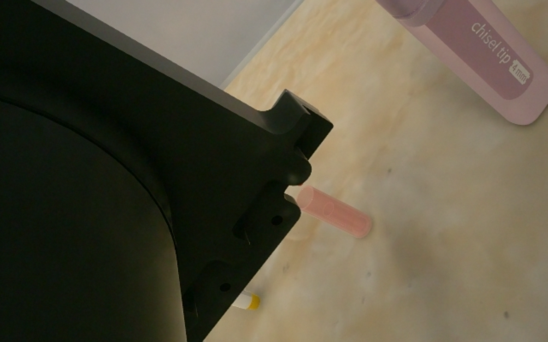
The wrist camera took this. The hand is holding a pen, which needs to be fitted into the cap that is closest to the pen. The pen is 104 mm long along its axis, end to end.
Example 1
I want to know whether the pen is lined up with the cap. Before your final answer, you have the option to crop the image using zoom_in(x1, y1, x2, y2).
zoom_in(260, 130, 360, 230)
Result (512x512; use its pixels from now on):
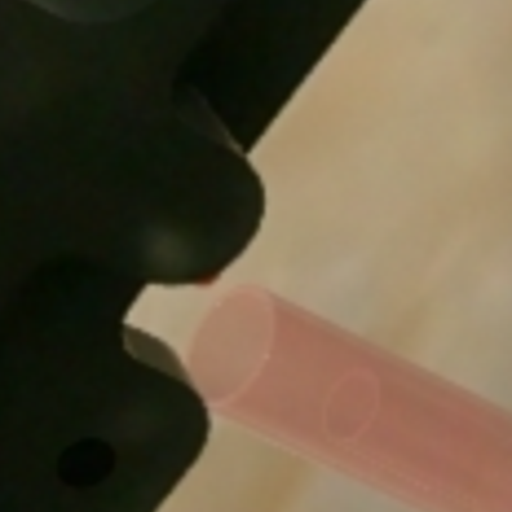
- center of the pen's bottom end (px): (217, 278)
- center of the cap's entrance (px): (228, 345)
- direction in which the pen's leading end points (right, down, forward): [0.78, 0.39, 0.49]
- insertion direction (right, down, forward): [0.78, 0.40, 0.49]
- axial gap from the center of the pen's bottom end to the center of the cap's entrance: 3.4 mm
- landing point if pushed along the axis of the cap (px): (245, 292)
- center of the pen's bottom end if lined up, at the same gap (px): (200, 332)
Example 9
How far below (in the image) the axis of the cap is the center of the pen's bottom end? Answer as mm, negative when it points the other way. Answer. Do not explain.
-5.1
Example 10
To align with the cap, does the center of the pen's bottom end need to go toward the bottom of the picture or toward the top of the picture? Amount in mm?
5.1 mm down
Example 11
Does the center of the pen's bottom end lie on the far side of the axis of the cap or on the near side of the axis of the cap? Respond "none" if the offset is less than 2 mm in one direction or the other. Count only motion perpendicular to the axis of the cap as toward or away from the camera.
none
